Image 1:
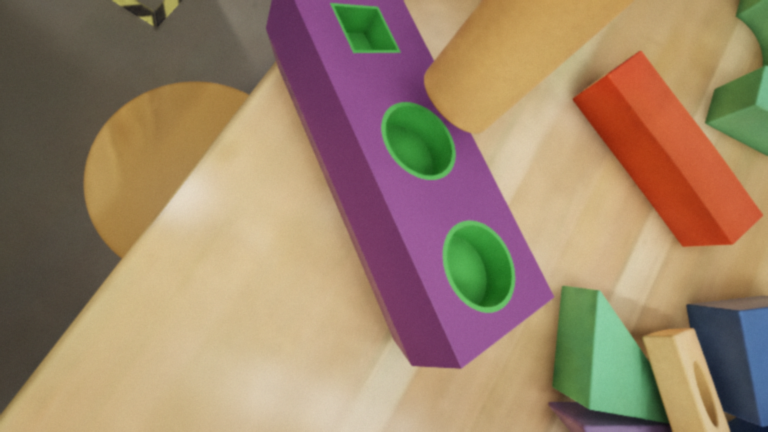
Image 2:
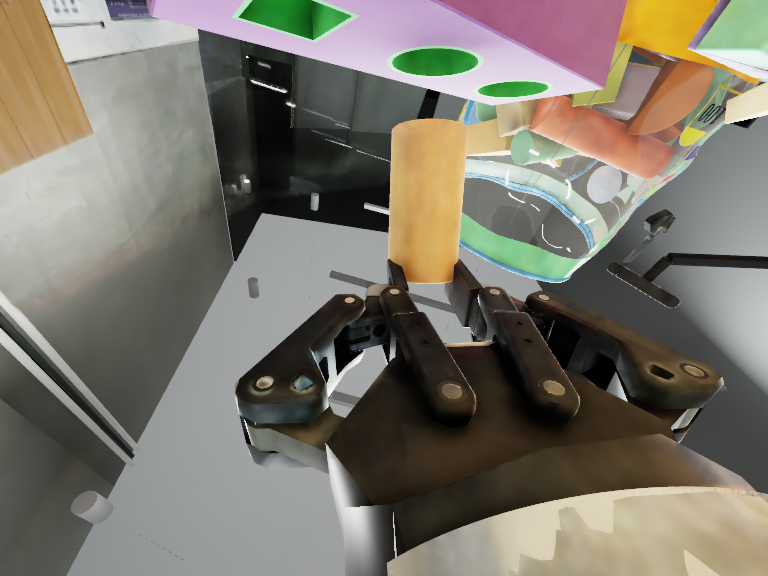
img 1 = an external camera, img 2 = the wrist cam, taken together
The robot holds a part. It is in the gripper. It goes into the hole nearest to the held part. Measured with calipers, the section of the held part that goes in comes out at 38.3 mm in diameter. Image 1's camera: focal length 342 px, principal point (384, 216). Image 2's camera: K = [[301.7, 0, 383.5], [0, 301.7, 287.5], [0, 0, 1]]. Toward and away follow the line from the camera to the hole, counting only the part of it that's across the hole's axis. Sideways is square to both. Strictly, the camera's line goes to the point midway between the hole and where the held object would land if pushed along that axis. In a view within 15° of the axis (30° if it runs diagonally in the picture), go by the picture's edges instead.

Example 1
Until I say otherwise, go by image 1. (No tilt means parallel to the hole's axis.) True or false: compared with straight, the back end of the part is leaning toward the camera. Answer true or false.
false
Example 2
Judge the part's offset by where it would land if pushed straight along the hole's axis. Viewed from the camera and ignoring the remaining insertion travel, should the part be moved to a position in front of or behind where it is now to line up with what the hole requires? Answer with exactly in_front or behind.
in_front
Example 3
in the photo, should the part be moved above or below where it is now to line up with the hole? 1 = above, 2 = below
2
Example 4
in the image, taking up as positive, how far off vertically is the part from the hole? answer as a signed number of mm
+1.5 mm
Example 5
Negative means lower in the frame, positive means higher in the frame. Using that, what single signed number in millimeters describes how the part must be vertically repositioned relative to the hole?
-1.5 mm
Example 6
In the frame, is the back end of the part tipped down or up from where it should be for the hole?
up
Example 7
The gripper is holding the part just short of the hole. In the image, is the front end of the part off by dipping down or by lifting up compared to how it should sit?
down
